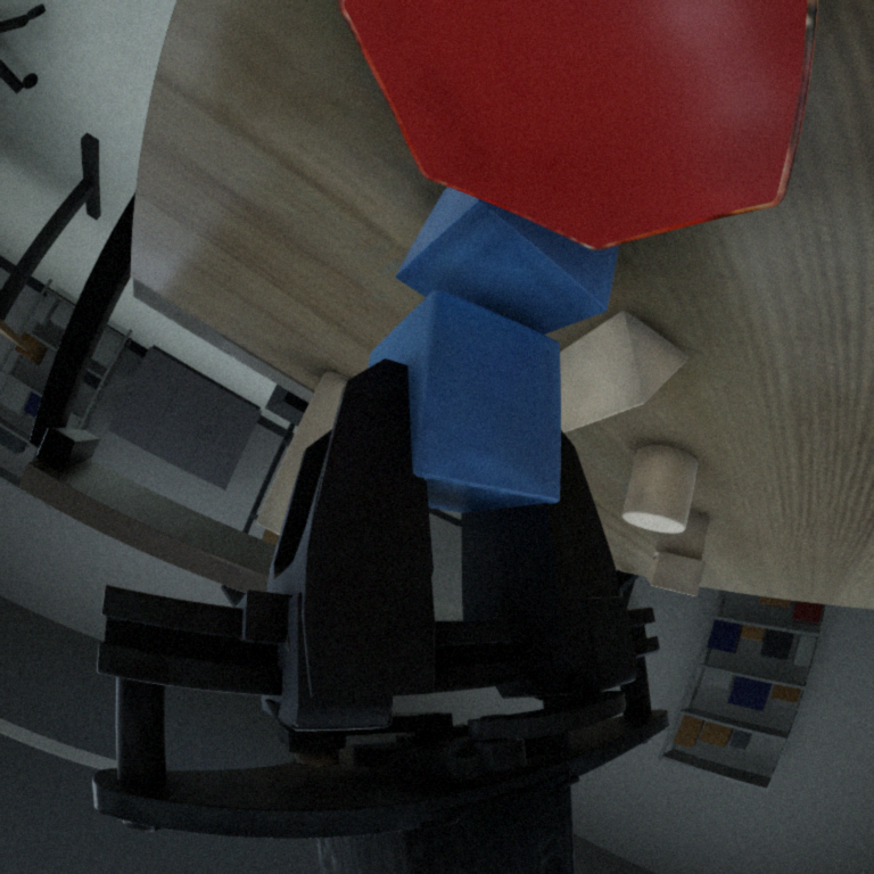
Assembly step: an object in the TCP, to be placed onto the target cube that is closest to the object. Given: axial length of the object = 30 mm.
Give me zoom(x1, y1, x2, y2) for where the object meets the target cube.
zoom(170, 90, 690, 610)
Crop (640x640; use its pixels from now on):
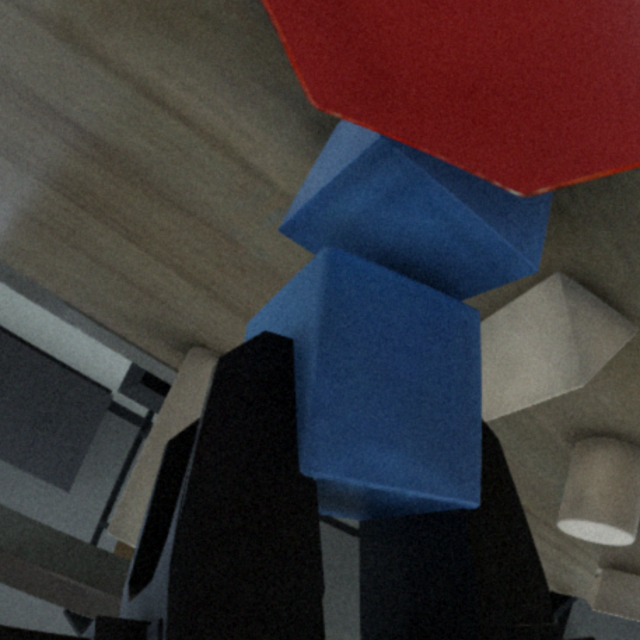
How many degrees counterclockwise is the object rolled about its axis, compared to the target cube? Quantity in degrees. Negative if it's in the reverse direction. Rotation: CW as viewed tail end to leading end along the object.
1
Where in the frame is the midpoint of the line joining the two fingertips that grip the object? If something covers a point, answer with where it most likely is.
(333, 408)
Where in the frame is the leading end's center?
(357, 314)
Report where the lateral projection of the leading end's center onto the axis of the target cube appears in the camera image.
(382, 287)
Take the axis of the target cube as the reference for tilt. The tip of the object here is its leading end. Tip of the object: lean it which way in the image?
Right
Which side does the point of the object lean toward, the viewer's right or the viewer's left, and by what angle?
The viewer's left, 15°
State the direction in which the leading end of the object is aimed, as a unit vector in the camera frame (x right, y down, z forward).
[0.09, -0.95, 0.28]
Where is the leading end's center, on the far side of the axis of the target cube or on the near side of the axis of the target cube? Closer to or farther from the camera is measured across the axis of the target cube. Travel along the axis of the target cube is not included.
Far side
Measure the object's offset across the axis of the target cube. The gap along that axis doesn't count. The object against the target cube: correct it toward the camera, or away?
toward the camera
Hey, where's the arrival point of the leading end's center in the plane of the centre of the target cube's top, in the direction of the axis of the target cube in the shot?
(373, 276)
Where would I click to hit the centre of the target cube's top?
(398, 246)
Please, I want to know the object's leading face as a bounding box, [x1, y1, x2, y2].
[245, 241, 483, 364]
